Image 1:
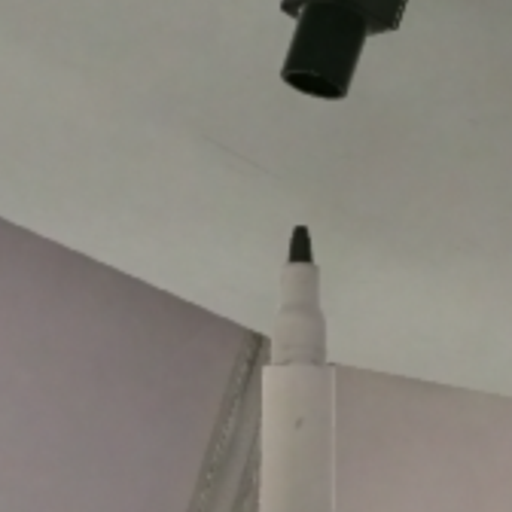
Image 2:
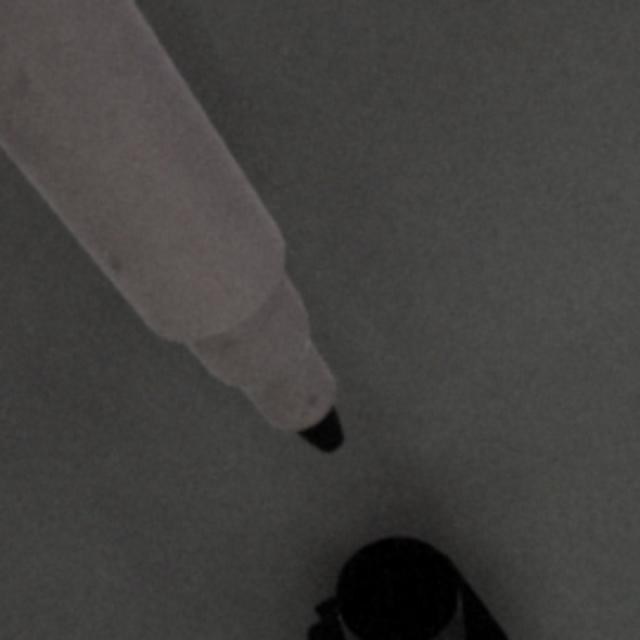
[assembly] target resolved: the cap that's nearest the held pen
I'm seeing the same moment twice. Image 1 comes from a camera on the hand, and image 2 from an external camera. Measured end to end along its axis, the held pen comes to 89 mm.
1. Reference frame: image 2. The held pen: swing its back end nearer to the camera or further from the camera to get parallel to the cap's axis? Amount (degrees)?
nearer, 8.7 deg
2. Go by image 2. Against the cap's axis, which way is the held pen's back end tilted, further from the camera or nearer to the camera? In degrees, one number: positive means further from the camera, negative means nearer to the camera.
8.7
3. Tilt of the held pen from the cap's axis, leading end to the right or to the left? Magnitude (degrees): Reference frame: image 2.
right, 13.8 deg
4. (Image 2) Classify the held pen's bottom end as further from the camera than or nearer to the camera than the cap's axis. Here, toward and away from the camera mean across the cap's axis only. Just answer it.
further
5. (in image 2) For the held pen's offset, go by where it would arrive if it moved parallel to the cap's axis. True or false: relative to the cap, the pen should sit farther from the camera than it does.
False
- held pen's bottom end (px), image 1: (300, 226)
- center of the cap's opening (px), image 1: (313, 85)
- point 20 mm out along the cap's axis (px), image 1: (267, 227)
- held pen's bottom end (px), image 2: (332, 442)
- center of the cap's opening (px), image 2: (396, 591)
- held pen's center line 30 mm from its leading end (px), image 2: (111, 137)
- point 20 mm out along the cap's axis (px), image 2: (372, 473)
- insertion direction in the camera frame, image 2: [0.26, 0.41, 0.87]
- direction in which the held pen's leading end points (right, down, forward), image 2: [0.49, 0.47, 0.73]
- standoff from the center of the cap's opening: 0.0180 m
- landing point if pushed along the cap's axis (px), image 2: (359, 551)
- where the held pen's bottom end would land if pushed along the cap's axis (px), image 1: (341, 98)
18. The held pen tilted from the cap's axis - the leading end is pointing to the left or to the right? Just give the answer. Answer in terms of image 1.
left
